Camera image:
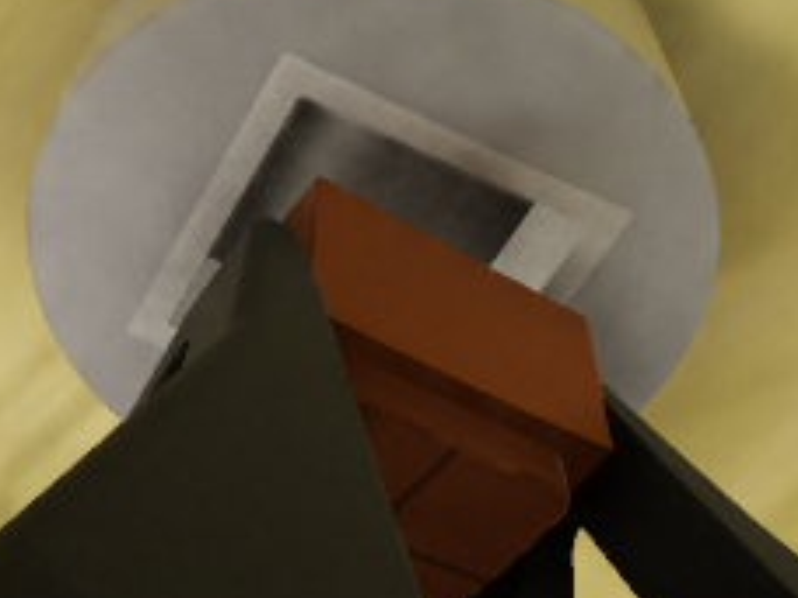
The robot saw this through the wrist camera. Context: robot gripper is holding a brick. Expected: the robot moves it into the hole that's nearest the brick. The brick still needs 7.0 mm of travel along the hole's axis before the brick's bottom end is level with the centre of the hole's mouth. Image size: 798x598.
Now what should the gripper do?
Twist the brick 6 degrees counterclockwise, as seen from its back end. Move the brick 4.4 mm to the near side. Then slide it straight in.
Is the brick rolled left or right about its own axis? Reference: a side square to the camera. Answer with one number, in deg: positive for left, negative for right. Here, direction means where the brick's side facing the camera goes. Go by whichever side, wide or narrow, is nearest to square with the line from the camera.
-33
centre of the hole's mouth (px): [371, 280]
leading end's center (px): [367, 355]
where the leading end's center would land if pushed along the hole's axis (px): [368, 312]
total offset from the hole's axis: 4.4 mm
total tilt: 1 degree
